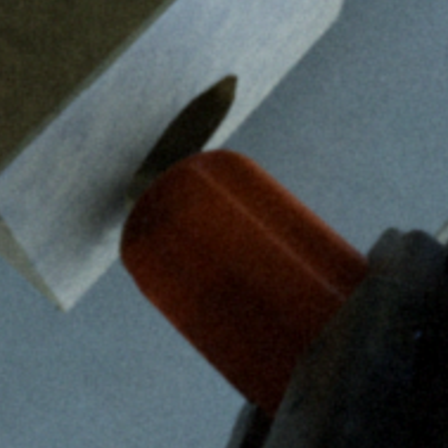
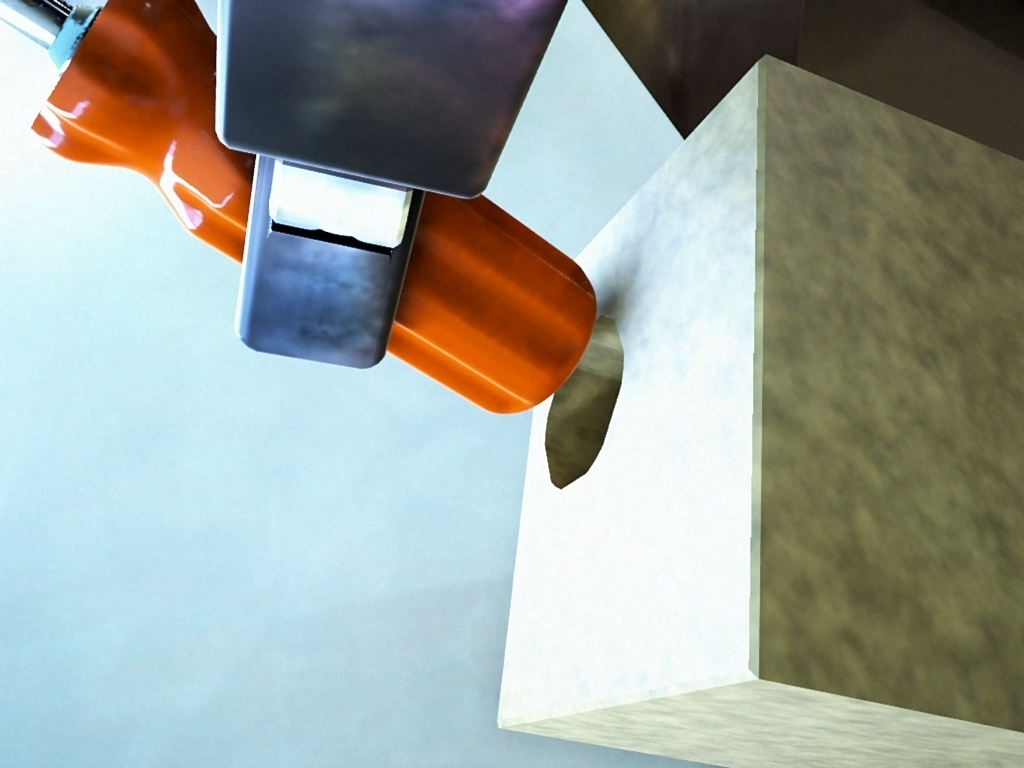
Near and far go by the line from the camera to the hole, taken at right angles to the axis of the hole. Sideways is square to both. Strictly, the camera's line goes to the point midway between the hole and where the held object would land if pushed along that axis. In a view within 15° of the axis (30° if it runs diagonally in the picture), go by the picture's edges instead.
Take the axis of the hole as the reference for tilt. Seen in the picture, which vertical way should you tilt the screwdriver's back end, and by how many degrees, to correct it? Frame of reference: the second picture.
Down, 14.6°

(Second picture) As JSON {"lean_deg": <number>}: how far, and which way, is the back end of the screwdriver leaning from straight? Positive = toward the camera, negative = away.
{"lean_deg": 11.2}

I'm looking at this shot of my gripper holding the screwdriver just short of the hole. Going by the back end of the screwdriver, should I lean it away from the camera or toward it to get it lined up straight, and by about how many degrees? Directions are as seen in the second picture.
Away from the camera, 11.2°

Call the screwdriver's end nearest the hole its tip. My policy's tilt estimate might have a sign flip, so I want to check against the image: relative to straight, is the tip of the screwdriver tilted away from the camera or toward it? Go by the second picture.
The tip is tilted away from the camera.

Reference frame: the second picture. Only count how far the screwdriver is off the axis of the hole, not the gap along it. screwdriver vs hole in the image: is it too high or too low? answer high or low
high

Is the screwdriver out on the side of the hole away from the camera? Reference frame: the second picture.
Yes
